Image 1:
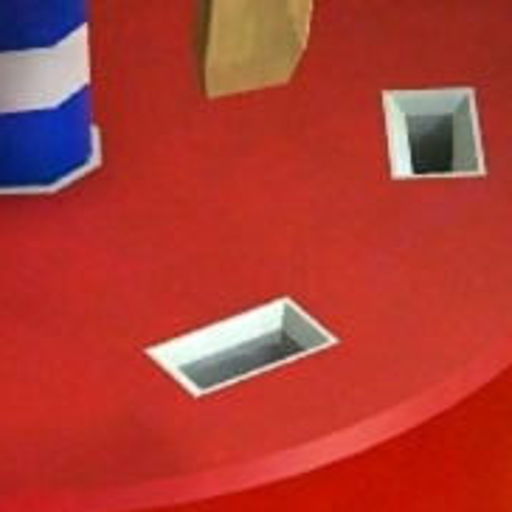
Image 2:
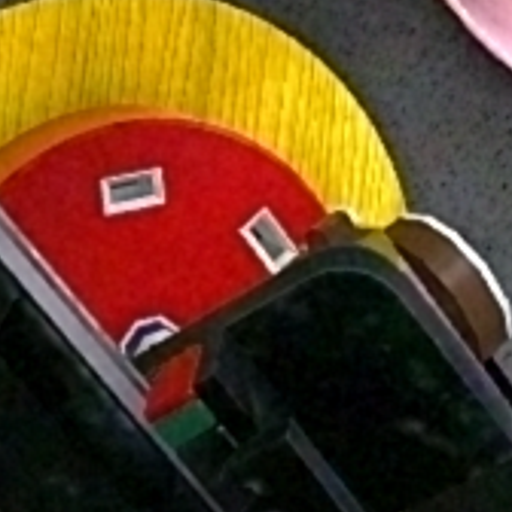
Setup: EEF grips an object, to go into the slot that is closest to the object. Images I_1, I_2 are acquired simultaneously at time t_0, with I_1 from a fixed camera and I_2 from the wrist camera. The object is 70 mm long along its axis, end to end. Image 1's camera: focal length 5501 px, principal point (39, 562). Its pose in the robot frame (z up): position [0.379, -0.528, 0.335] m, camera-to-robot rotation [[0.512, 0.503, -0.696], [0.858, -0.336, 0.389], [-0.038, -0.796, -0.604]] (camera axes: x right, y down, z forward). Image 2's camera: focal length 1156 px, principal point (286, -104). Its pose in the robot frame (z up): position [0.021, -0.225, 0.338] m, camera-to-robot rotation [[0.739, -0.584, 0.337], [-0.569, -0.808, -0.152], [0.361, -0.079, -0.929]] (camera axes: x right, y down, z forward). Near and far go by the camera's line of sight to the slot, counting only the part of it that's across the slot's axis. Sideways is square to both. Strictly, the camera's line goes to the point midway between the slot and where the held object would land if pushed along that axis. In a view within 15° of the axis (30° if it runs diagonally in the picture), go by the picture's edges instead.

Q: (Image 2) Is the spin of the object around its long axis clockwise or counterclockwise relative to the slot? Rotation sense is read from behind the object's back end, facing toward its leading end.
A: clockwise
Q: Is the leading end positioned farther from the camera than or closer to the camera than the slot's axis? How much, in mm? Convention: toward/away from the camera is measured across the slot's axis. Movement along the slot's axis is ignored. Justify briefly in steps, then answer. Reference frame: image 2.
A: Image 2: leading end at (307, 261), slot at (269, 241)
Image 1: leading end at (244, 88), slot at (242, 346)
Let g be the gap along the axis, d the offset away from image 2's camera, and s the offset downward in image 2
s ≈ -0.2 mm
In image 2 it looks 9.2 mm out along the axis: 0.4 g + 0.92 d = 9.2
In image 1 it looks 20.6 mm out along the axis: 0.82 g - 0.46 d + 0.34 s = 20.6
Solving: g = 24.8 mm, d = -0.8 mm
Answer: closer, 0.8 mm
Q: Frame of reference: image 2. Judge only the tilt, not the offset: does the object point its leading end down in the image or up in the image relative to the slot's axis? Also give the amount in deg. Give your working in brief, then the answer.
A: Leading end at (307, 261)
50 mm back along its center line: (421, 287)
If it were straight, that would be at (413, 322)
The difference has a component of 34.6 px up in the image
At about 5.79 px/mm, that's 34.6 / 5.79 = 6.0 mm
Its back end leans asin(6.0 / 50) = 7° that way, so its leading end points down in the image
Answer: down, 7°
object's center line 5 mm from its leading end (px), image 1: (250, 36)
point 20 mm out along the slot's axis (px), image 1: (238, 142)
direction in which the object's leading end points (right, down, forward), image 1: [-0.07, 0.76, 0.64]
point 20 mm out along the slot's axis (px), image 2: (300, 259)
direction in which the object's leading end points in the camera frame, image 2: [-0.39, 0.19, 0.90]
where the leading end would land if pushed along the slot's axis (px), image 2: (267, 239)
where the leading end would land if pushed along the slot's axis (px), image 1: (248, 343)
